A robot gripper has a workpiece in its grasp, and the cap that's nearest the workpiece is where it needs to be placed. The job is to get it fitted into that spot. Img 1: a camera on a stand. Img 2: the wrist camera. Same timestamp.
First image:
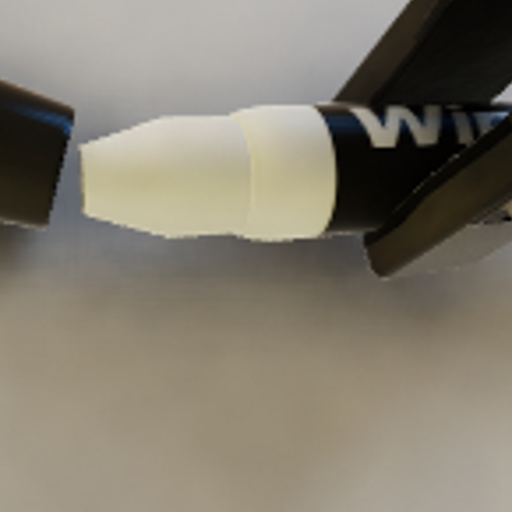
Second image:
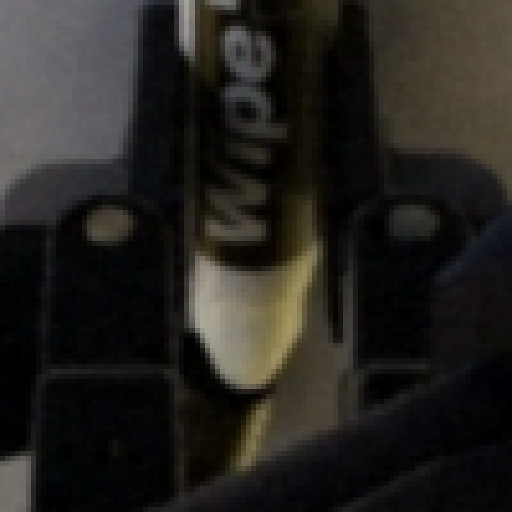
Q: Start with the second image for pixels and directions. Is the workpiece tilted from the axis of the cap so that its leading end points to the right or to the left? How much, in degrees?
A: 13° right
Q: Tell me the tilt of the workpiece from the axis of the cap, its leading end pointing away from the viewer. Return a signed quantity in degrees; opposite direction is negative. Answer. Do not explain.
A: 10
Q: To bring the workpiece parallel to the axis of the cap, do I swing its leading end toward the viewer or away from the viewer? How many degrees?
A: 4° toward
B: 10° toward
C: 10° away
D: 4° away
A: B
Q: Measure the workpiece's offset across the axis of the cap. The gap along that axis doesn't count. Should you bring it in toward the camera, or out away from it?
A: Out away from it
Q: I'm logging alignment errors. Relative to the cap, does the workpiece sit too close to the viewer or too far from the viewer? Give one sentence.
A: It sits too close to the viewer.
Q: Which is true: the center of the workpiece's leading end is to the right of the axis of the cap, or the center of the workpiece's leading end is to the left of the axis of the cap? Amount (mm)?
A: 3 mm right
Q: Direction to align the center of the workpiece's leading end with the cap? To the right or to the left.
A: Left
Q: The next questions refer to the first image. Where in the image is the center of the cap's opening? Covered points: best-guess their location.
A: (58, 168)
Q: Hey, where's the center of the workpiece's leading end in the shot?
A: (81, 180)
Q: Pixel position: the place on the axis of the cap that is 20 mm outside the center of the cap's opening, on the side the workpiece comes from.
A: (213, 208)
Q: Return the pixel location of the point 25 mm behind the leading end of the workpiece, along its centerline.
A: (280, 172)
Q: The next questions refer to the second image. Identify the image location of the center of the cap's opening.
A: (226, 364)
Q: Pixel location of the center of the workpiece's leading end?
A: (246, 364)
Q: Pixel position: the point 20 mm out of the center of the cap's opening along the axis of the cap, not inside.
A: (270, 260)
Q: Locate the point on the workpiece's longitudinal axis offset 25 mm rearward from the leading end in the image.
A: (251, 237)
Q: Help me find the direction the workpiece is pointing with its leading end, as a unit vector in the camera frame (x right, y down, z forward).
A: [-0.02, 0.81, 0.59]
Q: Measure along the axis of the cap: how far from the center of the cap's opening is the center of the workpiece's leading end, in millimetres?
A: 3 mm
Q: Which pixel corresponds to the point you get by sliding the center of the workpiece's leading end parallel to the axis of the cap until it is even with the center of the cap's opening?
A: (240, 380)
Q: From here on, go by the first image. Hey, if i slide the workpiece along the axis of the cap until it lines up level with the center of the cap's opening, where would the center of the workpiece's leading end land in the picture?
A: (56, 173)
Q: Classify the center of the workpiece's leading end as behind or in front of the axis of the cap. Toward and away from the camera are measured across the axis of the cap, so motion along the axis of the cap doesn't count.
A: In front
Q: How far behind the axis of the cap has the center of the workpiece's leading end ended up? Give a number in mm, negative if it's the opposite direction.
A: -3
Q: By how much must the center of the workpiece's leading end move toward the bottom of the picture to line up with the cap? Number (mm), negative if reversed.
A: -1
